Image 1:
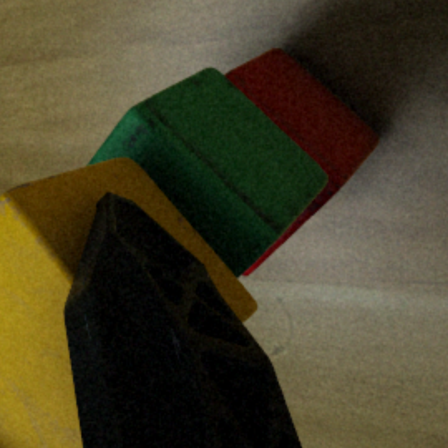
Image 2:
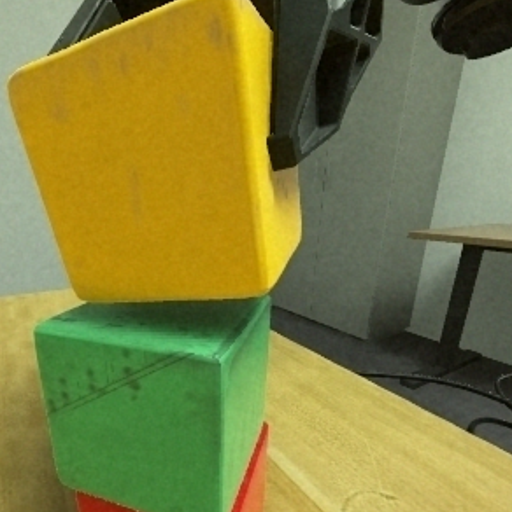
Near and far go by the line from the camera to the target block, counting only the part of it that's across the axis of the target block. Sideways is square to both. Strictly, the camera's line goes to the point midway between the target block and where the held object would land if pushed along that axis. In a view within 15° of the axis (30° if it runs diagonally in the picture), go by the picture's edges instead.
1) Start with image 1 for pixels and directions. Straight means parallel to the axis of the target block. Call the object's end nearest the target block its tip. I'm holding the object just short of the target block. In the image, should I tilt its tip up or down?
Up

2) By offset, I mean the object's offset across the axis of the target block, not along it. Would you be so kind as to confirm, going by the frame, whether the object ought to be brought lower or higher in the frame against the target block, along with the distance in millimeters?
Higher, 6.9 mm

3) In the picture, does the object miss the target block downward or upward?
It misses downward in the picture.

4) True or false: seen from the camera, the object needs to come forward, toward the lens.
True

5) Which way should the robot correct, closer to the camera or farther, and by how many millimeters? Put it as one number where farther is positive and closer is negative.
-5.2 mm

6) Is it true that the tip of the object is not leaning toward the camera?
Yes
